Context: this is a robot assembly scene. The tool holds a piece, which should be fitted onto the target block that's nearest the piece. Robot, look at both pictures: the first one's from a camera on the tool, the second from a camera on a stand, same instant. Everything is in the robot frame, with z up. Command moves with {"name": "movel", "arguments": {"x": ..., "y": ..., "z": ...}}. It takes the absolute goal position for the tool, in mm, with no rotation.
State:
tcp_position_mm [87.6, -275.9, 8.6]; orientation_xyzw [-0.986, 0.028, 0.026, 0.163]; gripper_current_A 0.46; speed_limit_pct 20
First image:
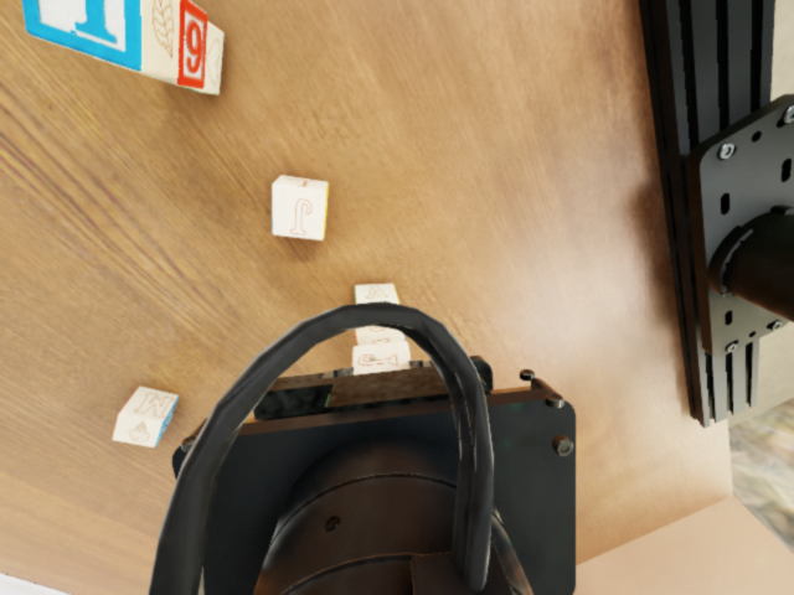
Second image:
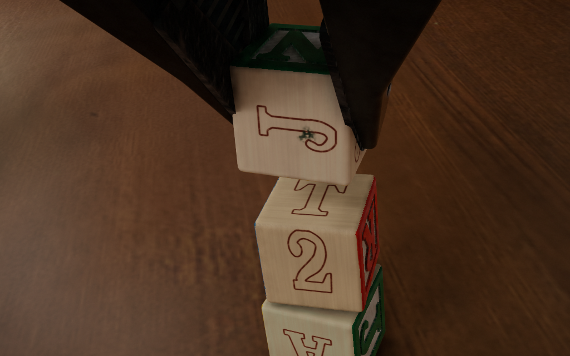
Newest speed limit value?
20%
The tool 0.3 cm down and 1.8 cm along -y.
{"name": "movel", "arguments": {"x": 87.6, "y": -293.9, "z": 5.6}}
